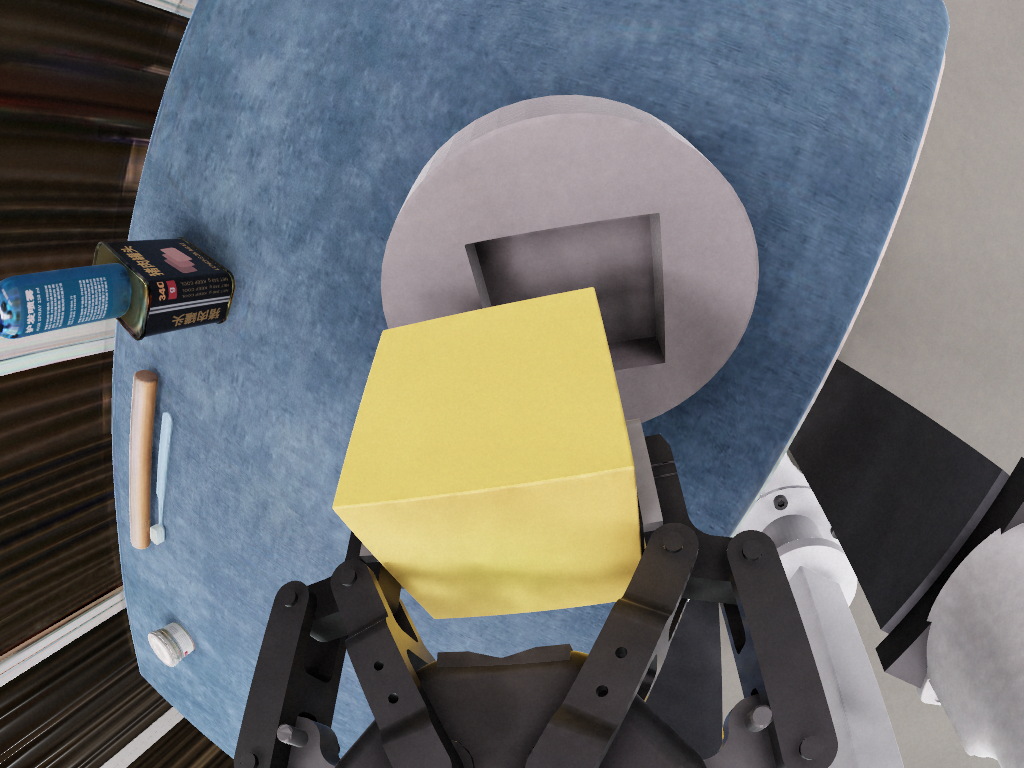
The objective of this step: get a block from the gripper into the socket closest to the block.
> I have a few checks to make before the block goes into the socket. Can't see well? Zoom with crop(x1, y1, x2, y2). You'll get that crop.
crop(240, 70, 780, 610)
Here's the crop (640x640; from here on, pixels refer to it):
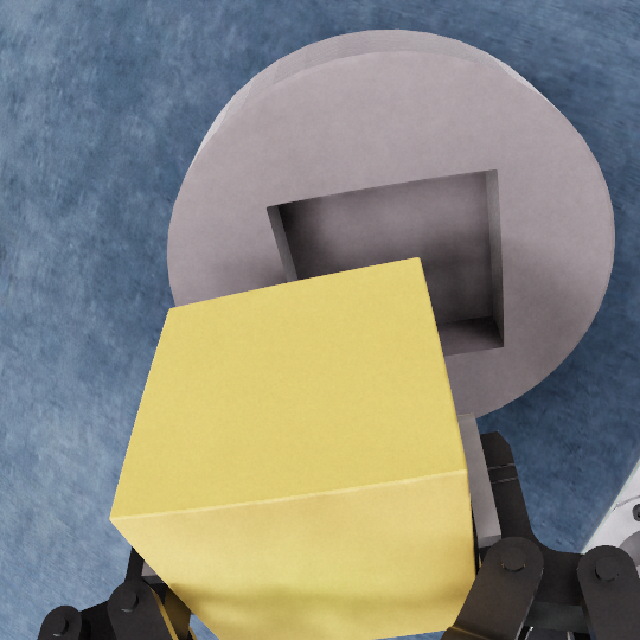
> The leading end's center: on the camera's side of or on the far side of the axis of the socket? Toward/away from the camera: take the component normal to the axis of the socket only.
far side
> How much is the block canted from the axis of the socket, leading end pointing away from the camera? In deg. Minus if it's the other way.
0
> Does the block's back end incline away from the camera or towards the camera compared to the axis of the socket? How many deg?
0°
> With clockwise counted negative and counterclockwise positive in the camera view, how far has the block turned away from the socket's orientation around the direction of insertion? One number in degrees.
+2°
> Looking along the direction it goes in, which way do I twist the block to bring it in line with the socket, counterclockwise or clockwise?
Twist it 2° clockwise.
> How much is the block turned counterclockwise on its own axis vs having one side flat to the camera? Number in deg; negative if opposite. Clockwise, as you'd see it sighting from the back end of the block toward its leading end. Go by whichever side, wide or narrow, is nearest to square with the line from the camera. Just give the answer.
14
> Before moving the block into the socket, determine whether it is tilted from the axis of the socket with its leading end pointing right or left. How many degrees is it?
0°
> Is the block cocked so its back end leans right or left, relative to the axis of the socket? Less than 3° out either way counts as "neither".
neither
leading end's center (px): [320, 375]
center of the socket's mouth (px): [397, 282]
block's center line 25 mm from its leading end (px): [320, 439]
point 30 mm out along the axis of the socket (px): [407, 340]
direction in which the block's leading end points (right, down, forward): [0.00, -0.68, 0.74]
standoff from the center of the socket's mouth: 31.4 mm
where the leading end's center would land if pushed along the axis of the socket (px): [320, 312]
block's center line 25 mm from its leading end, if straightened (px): [319, 438]
